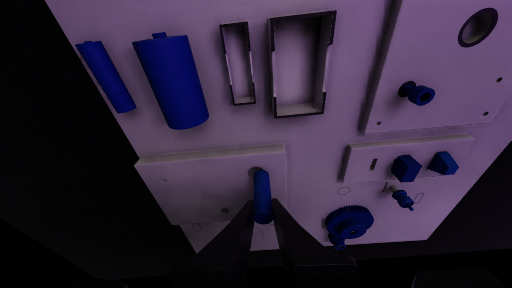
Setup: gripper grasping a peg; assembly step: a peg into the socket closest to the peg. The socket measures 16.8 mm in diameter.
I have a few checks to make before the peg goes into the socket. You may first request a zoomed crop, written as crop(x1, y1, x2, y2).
crop(200, 150, 300, 250)
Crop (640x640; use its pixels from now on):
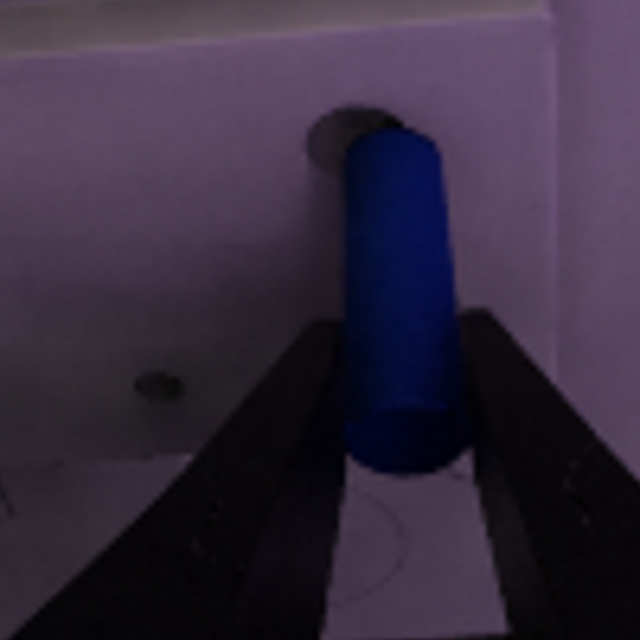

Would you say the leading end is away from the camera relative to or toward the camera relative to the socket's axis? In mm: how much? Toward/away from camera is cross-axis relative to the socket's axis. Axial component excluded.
2 mm away

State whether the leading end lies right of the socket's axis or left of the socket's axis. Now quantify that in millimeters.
5 mm right

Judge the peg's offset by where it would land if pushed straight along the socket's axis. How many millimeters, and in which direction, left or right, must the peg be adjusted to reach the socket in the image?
5 mm, left

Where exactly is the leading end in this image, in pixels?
[391, 161]

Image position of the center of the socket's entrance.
[357, 146]

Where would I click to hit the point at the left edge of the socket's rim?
[304, 148]

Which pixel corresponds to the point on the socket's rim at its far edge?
[359, 184]

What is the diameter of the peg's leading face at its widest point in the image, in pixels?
101

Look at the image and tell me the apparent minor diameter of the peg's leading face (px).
73

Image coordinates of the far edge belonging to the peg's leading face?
[392, 197]

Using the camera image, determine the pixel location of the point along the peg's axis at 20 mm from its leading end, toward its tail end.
[397, 259]

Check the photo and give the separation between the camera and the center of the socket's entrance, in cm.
18.5 cm

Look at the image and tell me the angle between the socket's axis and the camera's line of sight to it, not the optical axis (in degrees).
44

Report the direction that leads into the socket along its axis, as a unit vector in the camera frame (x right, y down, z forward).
[-0.01, -0.56, 0.83]

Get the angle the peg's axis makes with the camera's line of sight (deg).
45

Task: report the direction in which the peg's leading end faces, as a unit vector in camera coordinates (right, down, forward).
[-0.02, -0.57, 0.82]
